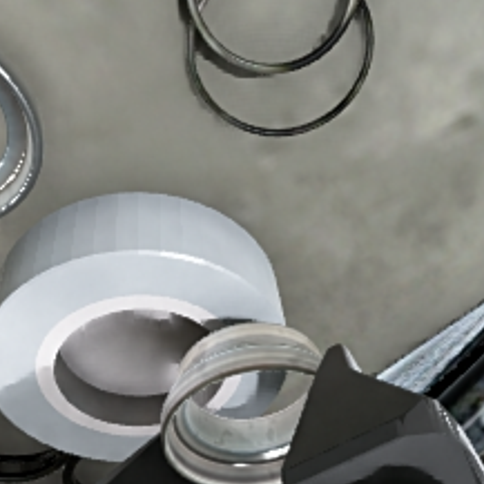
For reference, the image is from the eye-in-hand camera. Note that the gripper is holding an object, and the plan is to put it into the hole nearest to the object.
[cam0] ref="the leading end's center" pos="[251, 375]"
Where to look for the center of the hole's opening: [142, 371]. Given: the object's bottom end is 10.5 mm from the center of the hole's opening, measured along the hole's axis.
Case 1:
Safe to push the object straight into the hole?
No. Move the object 25.2 mm left and 6.7 mm to the far side. Then guide it straight in.

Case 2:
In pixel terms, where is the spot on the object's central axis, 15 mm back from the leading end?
[258, 425]

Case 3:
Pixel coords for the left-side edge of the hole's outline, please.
[54, 379]

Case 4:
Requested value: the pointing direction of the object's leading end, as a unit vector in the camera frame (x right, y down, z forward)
[-0.17, -0.64, 0.75]

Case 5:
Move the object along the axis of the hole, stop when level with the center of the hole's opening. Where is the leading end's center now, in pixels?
[246, 343]
